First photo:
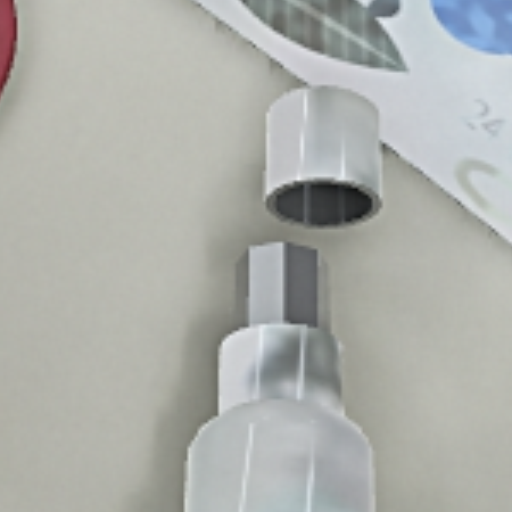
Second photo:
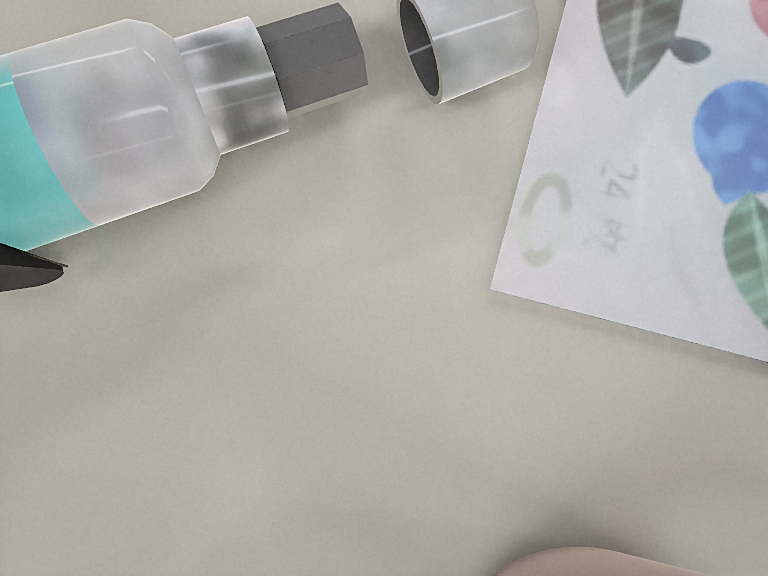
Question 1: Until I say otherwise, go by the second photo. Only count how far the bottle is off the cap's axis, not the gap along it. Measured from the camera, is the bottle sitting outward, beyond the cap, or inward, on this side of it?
Outward
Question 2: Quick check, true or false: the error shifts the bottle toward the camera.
False
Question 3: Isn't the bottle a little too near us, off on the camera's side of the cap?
No
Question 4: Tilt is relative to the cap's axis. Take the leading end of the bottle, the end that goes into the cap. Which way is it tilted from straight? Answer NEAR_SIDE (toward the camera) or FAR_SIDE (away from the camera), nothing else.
FAR_SIDE
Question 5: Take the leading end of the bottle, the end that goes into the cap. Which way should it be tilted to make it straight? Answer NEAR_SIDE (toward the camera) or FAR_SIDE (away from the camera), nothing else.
NEAR_SIDE
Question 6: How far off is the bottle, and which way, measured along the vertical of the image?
5.1 mm toward the top
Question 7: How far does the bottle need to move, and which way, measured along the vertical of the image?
5.1 mm toward the bottom
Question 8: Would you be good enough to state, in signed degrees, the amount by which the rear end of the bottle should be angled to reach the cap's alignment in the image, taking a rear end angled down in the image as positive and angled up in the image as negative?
+3°
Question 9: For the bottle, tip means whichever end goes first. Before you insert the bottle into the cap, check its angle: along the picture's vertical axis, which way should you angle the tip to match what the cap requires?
Up
